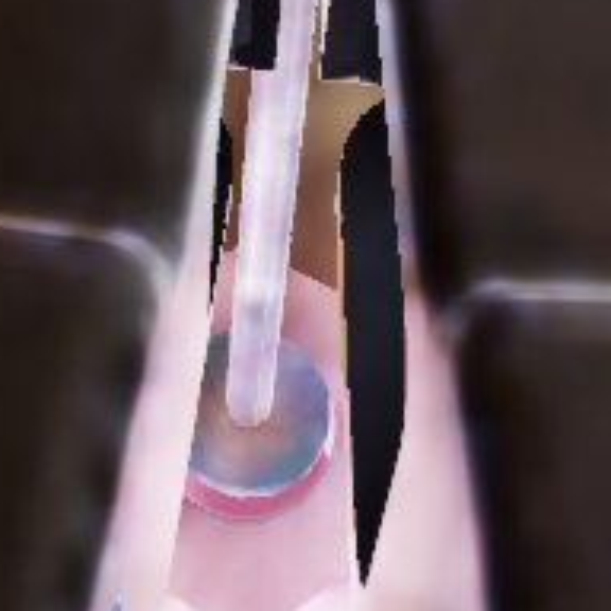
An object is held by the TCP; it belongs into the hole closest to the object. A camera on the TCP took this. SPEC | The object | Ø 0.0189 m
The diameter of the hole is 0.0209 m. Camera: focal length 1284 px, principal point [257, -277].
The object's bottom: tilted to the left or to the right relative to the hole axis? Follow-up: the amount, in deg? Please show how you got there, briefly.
Bottom at [247, 413]
50 mm back along its center line: [274, 129]
If it were straight, that would be at [241, 163]
The difference has a component of 34.2 px to the right
At about 10.69 px/mm, that's 34.2 / 10.69 = 3.2 mm
Its back end leans asin(3.2 / 50) = 4° that way, so its bottom points to the left
=> 4 degrees left
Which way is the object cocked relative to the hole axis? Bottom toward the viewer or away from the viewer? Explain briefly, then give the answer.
If it were straight, the object would be seen about 24° from end-on
It's seen about 29° from end-on
Its back end leans 29 - 24 = 5° away from the viewer, so its bottom points toward the viewer
=> toward
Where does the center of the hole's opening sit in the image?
[245, 420]
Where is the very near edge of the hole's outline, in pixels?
[248, 519]
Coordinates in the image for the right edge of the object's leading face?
[329, 413]
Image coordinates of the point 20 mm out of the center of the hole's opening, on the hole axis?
[243, 335]
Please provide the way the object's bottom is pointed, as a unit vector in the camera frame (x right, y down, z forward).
[-0.05, 0.83, 0.55]
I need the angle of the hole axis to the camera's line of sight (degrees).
24
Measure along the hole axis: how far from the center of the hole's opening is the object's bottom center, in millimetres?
2.1 mm
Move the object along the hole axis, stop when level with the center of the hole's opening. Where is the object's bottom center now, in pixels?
[248, 421]
